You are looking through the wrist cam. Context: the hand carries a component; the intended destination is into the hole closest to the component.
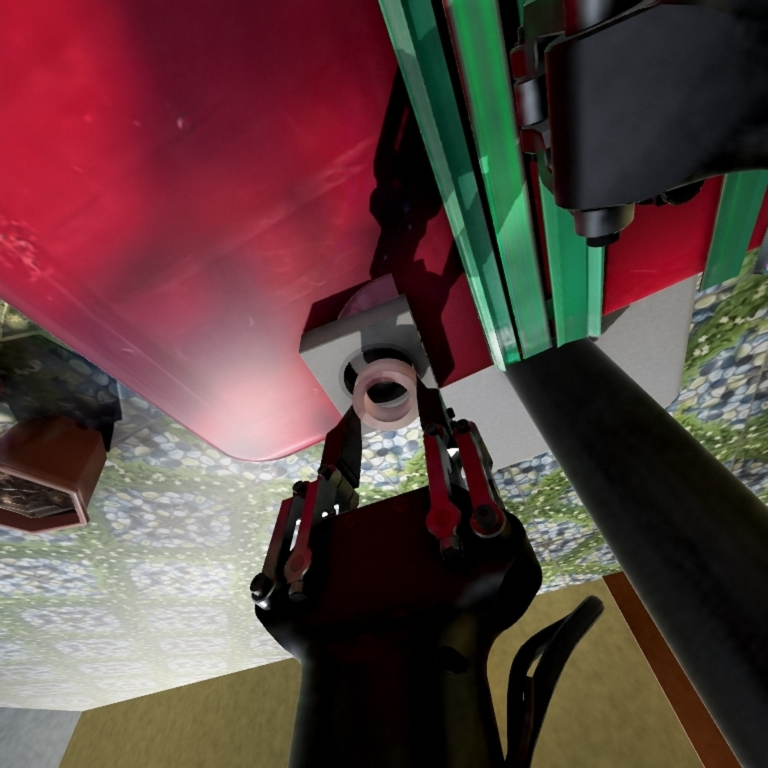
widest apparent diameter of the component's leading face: 67 px
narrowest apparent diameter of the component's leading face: 58 px
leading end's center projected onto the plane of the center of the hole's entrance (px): [387, 381]
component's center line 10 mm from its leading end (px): [387, 396]
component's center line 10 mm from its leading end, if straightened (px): [390, 399]

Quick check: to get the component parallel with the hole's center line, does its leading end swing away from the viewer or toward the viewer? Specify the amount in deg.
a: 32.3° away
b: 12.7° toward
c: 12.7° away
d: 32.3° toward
b

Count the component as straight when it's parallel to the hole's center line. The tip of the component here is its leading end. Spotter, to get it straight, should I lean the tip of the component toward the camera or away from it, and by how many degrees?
Toward the camera, 12.7°
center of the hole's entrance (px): [379, 377]
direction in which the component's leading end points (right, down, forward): [0.03, -0.48, 0.88]
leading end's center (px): [388, 388]

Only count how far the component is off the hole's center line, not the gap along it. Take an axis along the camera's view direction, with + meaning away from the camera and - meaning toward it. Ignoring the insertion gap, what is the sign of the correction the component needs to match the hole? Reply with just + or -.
-

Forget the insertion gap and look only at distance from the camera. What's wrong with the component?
Too far from the camera.
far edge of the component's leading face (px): [391, 416]

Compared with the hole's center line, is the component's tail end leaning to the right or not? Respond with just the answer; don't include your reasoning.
no

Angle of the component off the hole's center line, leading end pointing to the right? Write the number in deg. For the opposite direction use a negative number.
6.1
